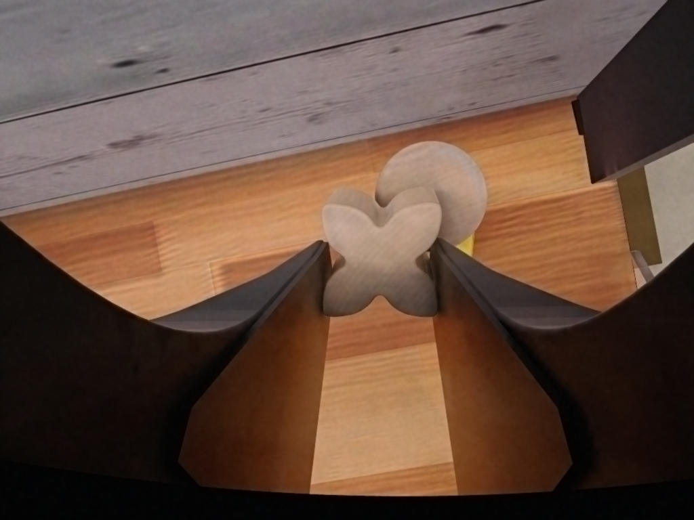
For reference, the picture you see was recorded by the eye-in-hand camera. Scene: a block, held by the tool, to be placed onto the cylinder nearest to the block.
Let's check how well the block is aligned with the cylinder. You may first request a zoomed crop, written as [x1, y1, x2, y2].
[270, 80, 630, 440]
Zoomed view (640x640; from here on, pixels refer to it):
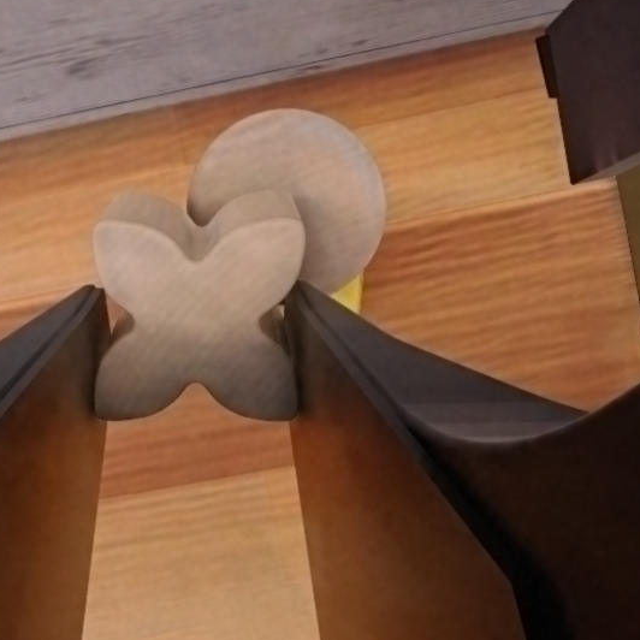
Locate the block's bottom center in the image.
(201, 278)
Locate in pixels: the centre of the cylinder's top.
(285, 206)
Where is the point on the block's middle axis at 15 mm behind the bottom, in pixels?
(198, 304)
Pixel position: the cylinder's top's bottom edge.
(286, 306)
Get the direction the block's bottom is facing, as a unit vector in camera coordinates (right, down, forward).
[0.09, -0.25, 0.96]
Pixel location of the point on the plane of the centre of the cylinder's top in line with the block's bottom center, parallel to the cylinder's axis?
(202, 280)
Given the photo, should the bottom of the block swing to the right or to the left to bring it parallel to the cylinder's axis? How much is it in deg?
1° right
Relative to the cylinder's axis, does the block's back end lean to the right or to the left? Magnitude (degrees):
1° right
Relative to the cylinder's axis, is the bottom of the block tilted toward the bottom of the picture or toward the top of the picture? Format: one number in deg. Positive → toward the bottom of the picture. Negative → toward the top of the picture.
-16
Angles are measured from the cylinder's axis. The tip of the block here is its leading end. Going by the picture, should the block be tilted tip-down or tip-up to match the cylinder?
tip-down
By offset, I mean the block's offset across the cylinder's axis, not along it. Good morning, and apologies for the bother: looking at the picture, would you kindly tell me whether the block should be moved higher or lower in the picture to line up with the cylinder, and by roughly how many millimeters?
Higher, by 10 mm
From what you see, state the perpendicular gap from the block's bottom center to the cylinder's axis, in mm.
16
